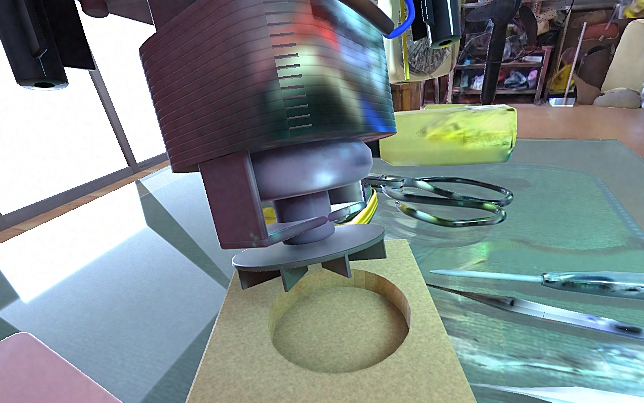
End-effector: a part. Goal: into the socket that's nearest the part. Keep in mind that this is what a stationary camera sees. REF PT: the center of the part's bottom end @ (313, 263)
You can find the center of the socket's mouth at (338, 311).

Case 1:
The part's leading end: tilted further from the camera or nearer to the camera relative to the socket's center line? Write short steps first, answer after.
If it were straight, the part would be seen about 55° from end-on
It's seen about 76° from end-on
Its back end leans 76 - 55 = 21° further from the camera, so its leading end points nearer to the camera
Answer: nearer

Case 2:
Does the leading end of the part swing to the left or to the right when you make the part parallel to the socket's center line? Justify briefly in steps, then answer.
Leading end at (313, 263)
50 mm back along its center line: (289, 147)
If it were straight, that would be at (299, 150)
The difference has a component of 11.4 px to the left
At about 2.62 px/mm, that's 11.4 / 2.62 = 4.4 mm
Its back end leans asin(4.4 / 50) = 5° that way, so its leading end points to the right
Answer: left

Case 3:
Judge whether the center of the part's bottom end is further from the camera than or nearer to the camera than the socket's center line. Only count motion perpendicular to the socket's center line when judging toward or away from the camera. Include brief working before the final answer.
Leading end at (313, 263), socket at (338, 311)
Gap along the axis ≈ 25.8 mm
Pushed straight in, it lands at (319, 306)
Its miss has a component of 6.8 px further from the camera
Scale that way ≈ 1.48 px/mm
Offset = 6.8 / 1.48 = 4.6 mm
Answer: further

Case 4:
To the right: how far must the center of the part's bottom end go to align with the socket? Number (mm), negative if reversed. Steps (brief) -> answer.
Leading end at (313, 263), socket at (338, 311)
Gap along the axis ≈ 25.8 mm
Pushed straight in, it lands at (319, 306)
Its miss has a component of 18.4 px to the left
Scale that way ≈ 2.11 px/mm
Offset = 18.4 / 2.11 = 8.7 mm
Answer: +8.7

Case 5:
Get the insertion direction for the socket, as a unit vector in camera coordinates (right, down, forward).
[0.06, 0.85, 0.53]

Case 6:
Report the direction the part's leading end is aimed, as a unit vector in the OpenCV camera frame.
[0.18, 0.96, 0.19]

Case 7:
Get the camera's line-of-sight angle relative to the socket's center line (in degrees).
46°

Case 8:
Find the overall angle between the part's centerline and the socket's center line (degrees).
22°
